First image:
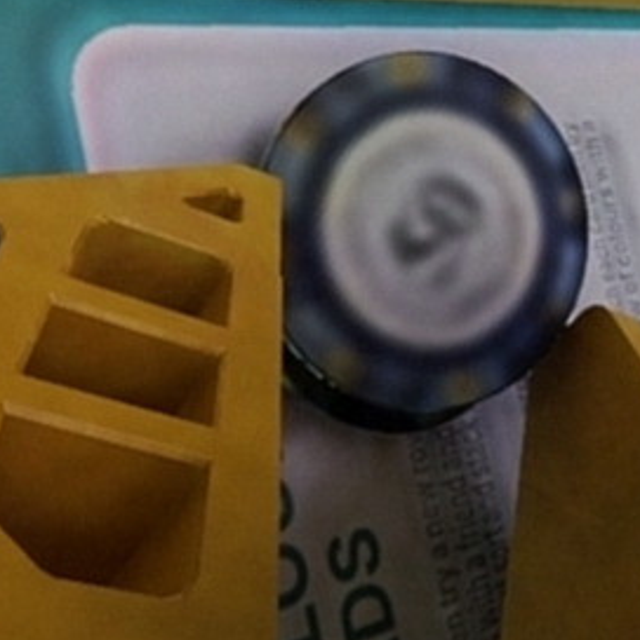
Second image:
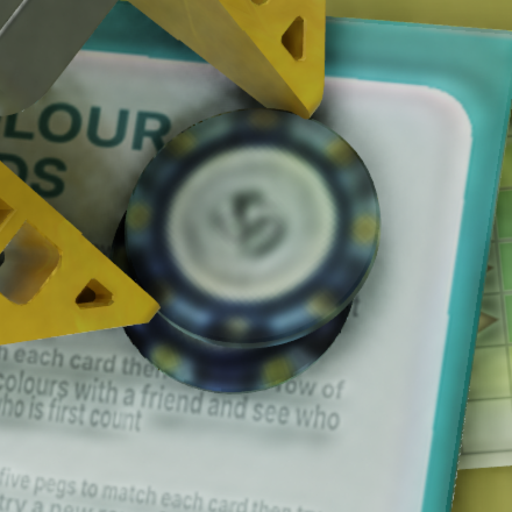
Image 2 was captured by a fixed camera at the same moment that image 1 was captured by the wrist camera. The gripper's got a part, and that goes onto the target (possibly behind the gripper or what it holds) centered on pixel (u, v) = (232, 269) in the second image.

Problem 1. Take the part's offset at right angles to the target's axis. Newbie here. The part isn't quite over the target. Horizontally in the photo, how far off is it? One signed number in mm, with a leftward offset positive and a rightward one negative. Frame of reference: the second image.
-3.5 mm

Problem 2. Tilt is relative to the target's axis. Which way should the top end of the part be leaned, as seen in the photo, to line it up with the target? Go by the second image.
Right

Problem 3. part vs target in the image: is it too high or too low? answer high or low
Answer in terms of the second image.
high

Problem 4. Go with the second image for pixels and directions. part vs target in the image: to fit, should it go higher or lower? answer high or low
low

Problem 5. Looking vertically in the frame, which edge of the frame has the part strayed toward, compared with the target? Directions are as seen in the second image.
The top edge

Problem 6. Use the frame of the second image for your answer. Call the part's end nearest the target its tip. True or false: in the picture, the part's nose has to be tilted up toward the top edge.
True

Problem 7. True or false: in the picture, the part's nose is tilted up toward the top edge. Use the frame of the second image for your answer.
False

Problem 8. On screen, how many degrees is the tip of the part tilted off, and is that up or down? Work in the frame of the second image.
12°, down
